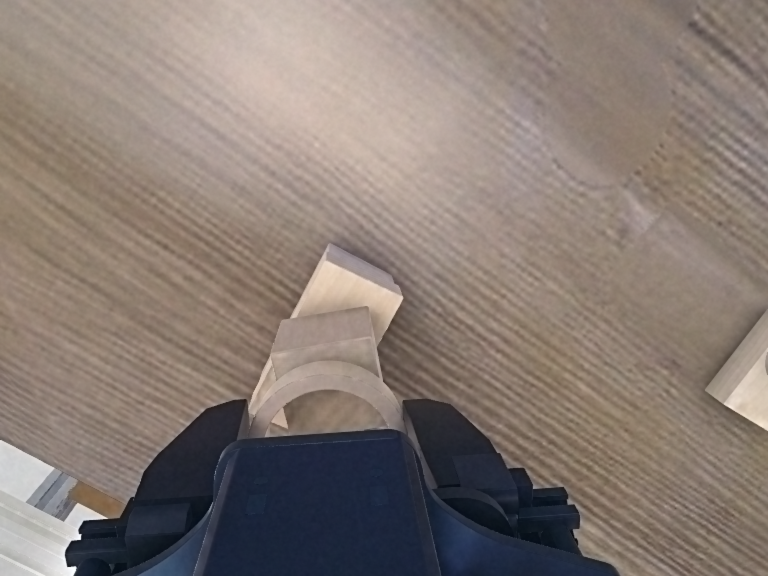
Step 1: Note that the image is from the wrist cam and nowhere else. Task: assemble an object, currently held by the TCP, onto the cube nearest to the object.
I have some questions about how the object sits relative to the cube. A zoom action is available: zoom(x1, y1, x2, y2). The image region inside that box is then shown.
zoom(170, 256, 490, 576)
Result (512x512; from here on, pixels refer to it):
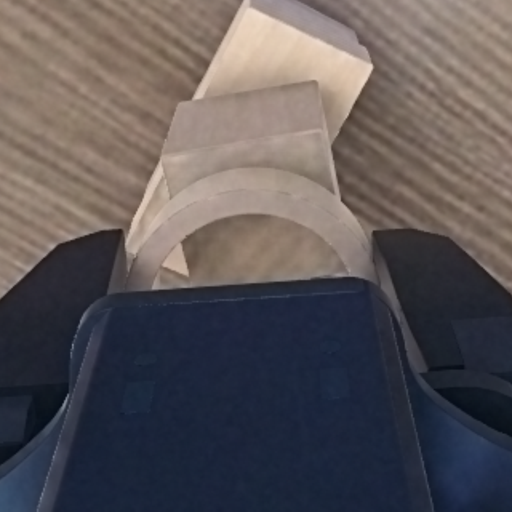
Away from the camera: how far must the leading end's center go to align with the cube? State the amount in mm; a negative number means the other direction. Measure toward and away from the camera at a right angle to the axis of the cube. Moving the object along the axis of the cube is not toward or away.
-9.3
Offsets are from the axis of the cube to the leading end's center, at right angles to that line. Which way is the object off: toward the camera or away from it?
Away from the camera, 9.3 mm.
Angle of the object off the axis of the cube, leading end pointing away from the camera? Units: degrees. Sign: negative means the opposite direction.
8.4
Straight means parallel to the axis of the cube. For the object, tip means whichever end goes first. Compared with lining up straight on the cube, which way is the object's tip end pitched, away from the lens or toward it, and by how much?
Away from the lens, 8.4°
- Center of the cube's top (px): (256, 215)
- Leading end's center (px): (256, 282)
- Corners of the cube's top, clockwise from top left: (157, 155), (326, 126), (351, 273), (190, 301)
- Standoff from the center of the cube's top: 7.1 mm
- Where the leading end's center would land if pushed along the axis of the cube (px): (256, 263)
